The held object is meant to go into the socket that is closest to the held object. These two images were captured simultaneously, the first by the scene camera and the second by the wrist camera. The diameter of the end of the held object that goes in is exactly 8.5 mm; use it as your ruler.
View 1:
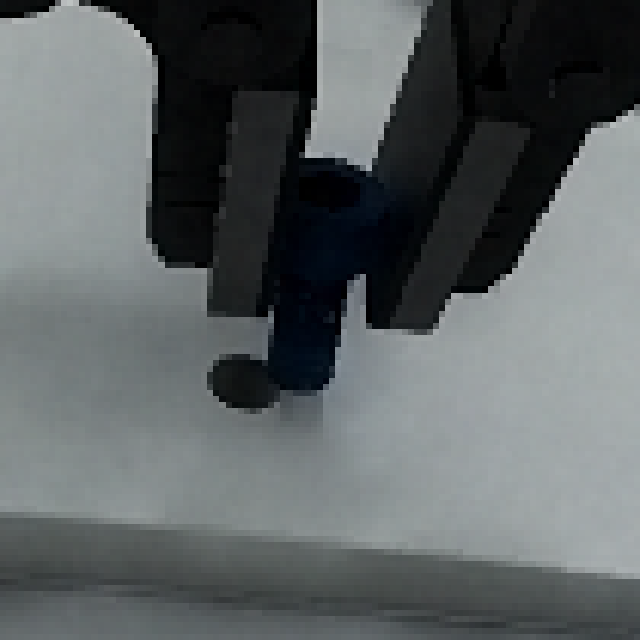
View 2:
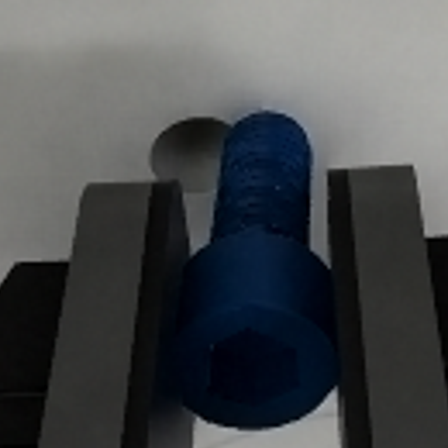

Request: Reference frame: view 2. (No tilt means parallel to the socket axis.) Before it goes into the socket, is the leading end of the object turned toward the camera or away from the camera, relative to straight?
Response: away
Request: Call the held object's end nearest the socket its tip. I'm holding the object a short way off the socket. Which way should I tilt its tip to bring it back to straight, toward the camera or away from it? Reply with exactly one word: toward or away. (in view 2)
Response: toward
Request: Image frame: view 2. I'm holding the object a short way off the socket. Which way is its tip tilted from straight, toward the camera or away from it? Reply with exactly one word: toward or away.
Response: away
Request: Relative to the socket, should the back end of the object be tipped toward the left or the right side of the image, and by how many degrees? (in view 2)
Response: Toward the right side, 7 degrees
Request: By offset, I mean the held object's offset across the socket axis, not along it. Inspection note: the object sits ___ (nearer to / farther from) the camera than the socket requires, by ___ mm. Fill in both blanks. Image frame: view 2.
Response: Nearer to, 1.3 mm
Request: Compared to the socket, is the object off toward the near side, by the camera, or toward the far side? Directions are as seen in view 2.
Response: Toward the near side, 1.3 mm.
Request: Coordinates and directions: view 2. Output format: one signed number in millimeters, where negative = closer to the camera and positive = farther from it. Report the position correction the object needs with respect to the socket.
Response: 1.3
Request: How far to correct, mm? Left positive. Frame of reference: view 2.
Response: 6.5 mm
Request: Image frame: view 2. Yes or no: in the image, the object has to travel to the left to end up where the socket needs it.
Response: Yes
